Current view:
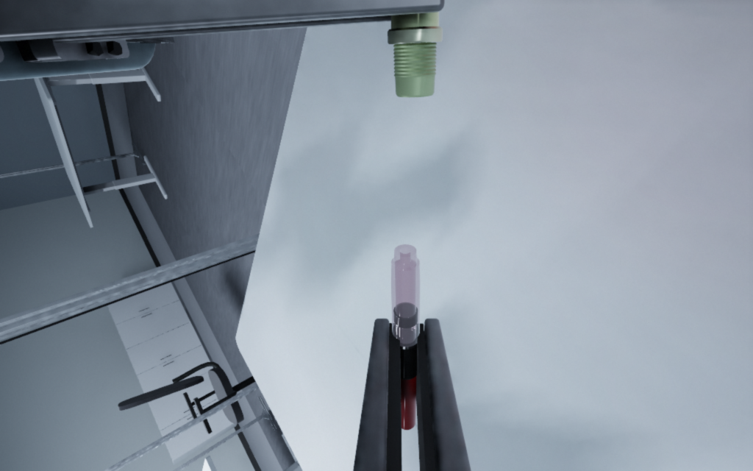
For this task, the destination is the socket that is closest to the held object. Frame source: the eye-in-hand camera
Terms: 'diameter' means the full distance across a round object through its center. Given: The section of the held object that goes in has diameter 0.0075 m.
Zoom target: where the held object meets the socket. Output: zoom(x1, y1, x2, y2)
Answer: zoom(230, 20, 590, 380)
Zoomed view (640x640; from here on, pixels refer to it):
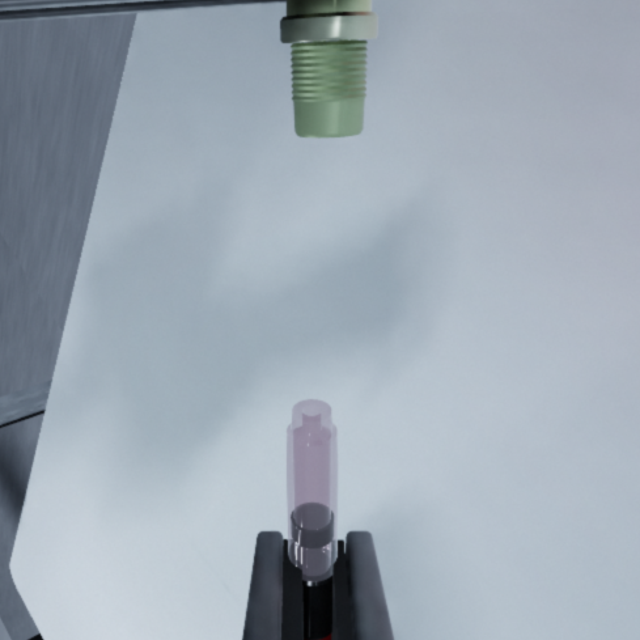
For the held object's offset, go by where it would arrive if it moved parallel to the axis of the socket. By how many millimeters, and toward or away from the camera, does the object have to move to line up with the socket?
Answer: 6.8 mm away from the camera.
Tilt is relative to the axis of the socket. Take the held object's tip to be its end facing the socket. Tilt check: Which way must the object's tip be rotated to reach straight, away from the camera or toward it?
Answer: The tip must be rotated 6.5° away from the camera.
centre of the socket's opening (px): (329, 134)
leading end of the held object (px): (311, 410)
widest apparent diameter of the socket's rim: 58 px
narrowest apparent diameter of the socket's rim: 7 px
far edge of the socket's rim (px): (328, 131)
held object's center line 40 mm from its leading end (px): (313, 606)
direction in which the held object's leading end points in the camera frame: [-0.05, -0.84, -0.53]
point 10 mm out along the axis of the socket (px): (329, 215)
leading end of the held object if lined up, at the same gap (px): (329, 388)
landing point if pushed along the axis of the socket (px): (308, 141)
